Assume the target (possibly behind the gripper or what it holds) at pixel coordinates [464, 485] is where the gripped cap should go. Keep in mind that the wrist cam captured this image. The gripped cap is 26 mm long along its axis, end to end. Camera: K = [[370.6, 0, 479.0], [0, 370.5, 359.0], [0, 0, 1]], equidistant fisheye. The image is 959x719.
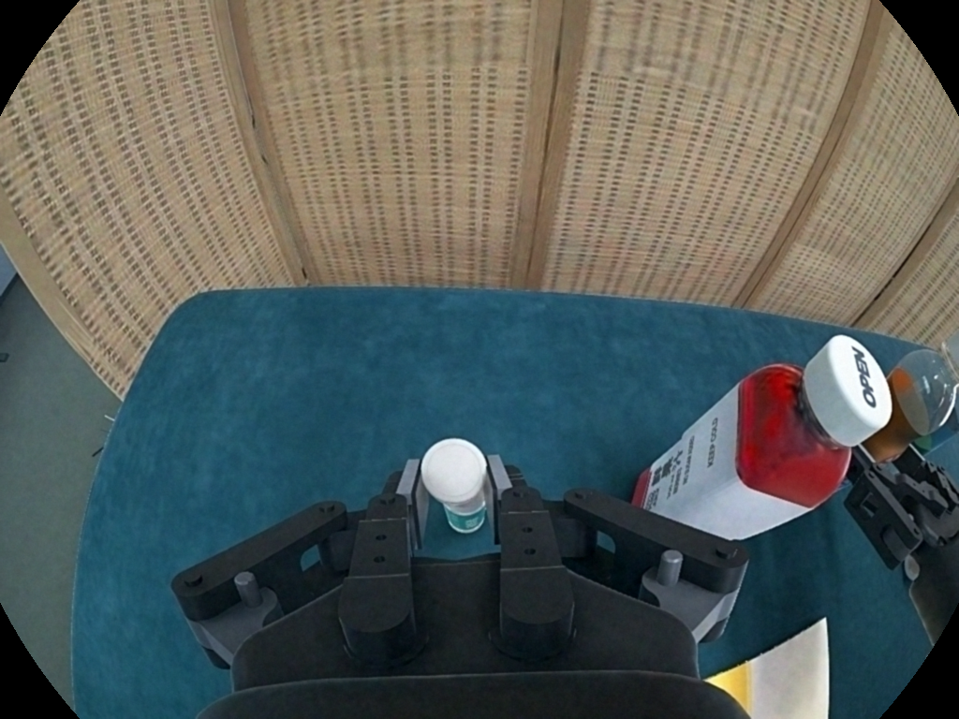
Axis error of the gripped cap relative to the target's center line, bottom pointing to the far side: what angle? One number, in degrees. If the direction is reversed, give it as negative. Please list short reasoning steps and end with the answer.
Bottom at [454, 478]
20 mm back along its center line: [454, 472]
If it were straight, that would be at [452, 463]
The difference has a component of 8.3 px to the near side
At about 2.39 px/mm, that's 8.3 / 2.39 = 3.5 mm
Its rear end leans asin(3.5 / 20) = 10° that way, so its bottom points to the far side
Final answer: 10

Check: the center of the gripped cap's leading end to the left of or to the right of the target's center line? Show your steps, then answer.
Bottom at [454, 478], target at [464, 485]
Gap along the axis ≈ 12.9 mm
Pushed straight on, it lands at [455, 485]
Its miss has a component of 8.4 px left
Scale that way ≈ 2.1 px/mm
Offset = 8.4 / 2.1 = 4.0 mm
Final answer: left

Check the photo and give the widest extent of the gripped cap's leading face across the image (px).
57 px

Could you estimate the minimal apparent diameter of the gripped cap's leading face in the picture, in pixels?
55 px

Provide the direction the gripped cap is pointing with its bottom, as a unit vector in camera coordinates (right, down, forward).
[-0.06, 0.42, 0.91]

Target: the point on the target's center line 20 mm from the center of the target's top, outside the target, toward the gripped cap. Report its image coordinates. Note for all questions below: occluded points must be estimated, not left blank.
[463, 473]

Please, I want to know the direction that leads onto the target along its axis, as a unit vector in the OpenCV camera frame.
[-0.02, 0.57, 0.82]
